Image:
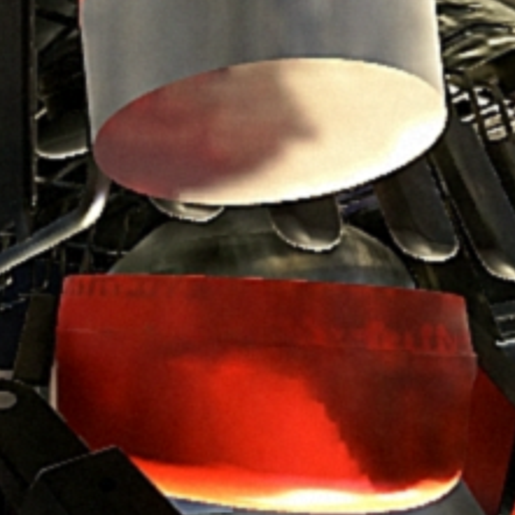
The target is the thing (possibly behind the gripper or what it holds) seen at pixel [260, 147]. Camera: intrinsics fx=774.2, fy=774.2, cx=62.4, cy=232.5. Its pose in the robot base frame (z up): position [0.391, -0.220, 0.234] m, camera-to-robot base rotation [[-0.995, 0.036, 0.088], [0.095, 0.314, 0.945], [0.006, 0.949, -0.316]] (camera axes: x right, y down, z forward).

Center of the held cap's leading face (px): (252, 287)
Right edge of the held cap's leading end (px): (460, 297)
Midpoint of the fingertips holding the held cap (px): (233, 329)
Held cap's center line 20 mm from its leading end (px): (249, 394)
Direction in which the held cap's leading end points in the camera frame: [0.06, -0.99, 0.10]
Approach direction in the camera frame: [-0.01, -0.95, 0.32]
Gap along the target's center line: 27.6 mm
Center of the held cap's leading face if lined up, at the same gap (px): (273, 282)
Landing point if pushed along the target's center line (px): (241, 154)

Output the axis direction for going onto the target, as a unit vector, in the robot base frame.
[0.00, 0.00, -1.00]

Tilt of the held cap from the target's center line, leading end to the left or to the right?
Right

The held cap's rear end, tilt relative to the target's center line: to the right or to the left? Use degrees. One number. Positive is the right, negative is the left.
-7

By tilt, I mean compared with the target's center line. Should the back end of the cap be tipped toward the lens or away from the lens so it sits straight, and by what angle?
Toward the lens, 11°

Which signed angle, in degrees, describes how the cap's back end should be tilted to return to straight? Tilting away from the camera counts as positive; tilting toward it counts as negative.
-11°

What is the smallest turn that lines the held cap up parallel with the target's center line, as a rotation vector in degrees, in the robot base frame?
[12, -5, 0]

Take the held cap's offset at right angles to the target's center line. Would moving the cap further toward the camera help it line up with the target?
Yes

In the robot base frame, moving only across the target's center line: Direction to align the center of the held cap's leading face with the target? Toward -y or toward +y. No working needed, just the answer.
-y
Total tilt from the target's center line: 13°
